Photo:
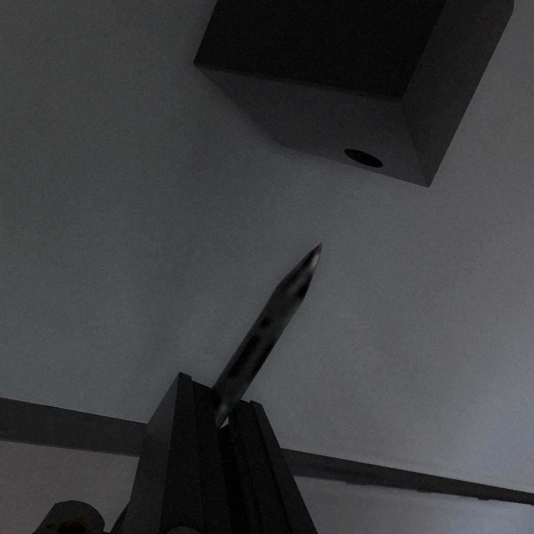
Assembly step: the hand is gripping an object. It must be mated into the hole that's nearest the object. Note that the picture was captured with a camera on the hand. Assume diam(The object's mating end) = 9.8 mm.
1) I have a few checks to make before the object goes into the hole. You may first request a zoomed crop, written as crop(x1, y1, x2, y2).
crop(150, 90, 450, 390)
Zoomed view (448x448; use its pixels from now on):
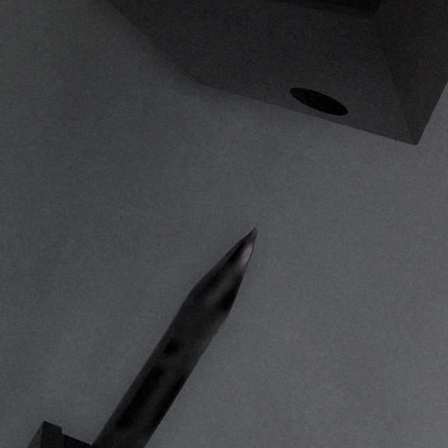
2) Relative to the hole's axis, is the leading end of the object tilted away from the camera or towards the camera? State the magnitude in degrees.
0°
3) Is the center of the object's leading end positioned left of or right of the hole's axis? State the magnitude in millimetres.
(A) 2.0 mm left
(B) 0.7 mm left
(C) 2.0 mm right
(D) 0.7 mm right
B
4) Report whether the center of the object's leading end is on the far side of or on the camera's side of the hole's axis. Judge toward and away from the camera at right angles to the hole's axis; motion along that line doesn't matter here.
far side
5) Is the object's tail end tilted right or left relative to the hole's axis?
left
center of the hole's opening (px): [318, 101]
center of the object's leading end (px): [257, 228]
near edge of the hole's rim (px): [322, 93]
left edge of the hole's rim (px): [289, 90]
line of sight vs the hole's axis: 75°
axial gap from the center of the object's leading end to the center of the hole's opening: 28.0 mm
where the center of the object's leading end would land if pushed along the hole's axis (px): [313, 104]
